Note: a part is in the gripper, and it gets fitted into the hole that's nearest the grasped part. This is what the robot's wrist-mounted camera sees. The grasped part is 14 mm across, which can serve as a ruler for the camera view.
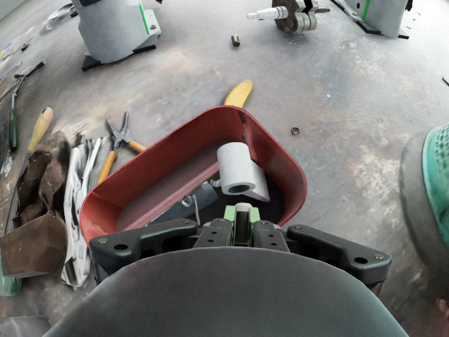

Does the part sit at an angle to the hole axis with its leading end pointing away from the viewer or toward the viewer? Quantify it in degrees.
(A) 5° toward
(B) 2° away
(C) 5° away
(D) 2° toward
A

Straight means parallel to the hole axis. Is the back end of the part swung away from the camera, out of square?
Yes

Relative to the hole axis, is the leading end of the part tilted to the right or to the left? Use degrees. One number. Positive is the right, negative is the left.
12

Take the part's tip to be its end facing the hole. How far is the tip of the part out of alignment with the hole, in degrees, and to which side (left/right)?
12 degrees, right

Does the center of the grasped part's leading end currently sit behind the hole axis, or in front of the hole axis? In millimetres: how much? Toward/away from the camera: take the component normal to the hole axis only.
Unclear from this view: probably between 7.0 mm in front and 3.0 mm behind. A closer look or another angle would help.

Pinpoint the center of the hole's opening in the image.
(239, 189)

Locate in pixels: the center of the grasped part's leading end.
(243, 204)

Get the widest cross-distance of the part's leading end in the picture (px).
17

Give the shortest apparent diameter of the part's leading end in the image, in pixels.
3

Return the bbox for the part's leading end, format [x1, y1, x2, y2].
[235, 202, 252, 205]

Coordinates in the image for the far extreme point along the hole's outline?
(239, 192)

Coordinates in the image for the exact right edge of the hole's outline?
(248, 187)

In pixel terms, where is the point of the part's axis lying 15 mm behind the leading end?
(242, 223)

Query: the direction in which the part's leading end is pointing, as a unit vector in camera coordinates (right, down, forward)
[0.07, -0.94, 0.33]

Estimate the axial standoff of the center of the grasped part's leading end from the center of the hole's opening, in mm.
13.1

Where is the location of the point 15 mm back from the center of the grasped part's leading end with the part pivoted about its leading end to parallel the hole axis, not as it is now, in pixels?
(246, 223)

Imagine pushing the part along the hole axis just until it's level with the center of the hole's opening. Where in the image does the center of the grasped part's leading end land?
(241, 187)
